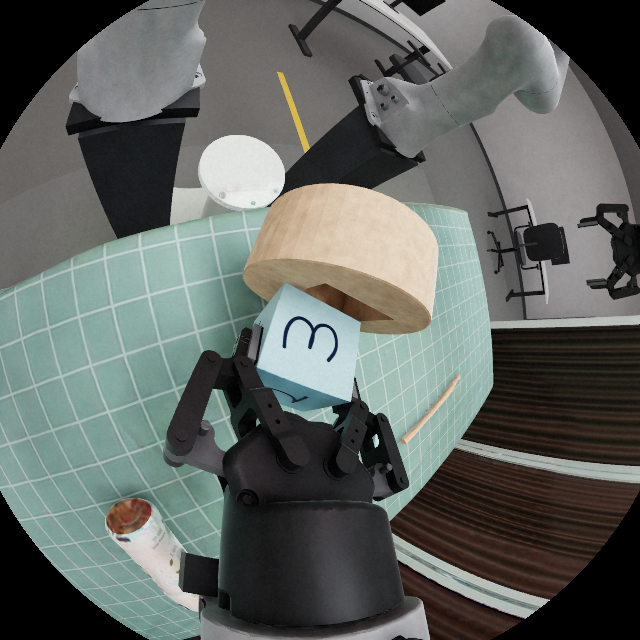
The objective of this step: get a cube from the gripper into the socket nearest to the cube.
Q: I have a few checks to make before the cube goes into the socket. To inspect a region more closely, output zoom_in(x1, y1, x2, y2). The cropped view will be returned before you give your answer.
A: zoom_in(120, 170, 420, 470)
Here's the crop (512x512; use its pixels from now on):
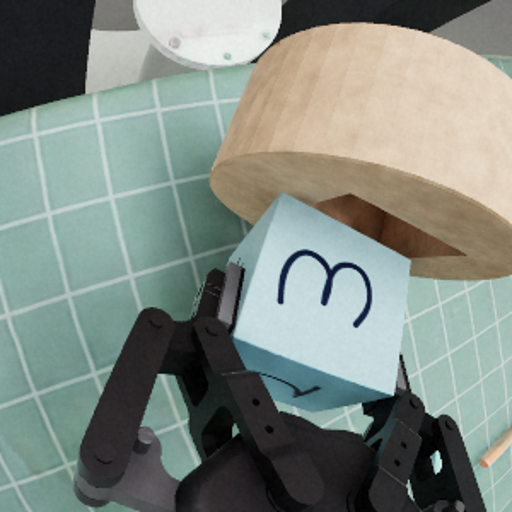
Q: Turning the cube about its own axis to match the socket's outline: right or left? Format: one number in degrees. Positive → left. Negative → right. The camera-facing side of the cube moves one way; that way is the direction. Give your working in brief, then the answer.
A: Across its leading end, its midline runs from (251, 228) to (369, 285)
Matched to the socket, that would run from (255, 224) to (364, 287)
So it's rolled about 8° left
=> -8
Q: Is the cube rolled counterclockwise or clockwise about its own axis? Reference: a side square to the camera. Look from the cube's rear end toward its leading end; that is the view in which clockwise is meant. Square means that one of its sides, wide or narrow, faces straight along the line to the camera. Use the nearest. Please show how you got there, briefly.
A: Across its leading end, its midline runs from (251, 228) to (369, 285)
Square to the camera, that would run from (247, 240) to (379, 275)
So it's rolled about 21° clockwise
=> clockwise
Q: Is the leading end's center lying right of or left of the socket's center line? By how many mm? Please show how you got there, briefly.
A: Leading end at (313, 258), socket at (365, 234)
Gap along the axis ≈ 15.4 mm
Pushed straight in, it lands at (321, 229)
Its miss has a component of 43.7 px left
Scale that way ≈ 2.04 px/mm
Offset = 43.7 / 2.04 = 21.4 mm
=> left, 21.4 mm
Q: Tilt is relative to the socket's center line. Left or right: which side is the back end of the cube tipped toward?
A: Right
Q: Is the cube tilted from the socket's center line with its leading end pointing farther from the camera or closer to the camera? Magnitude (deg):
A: farther, 21°
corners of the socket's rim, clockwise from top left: (271, 215), (350, 193), (468, 255), (375, 259)
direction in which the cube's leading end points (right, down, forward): [0.18, -0.82, 0.55]
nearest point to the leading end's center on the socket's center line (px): (357, 264)
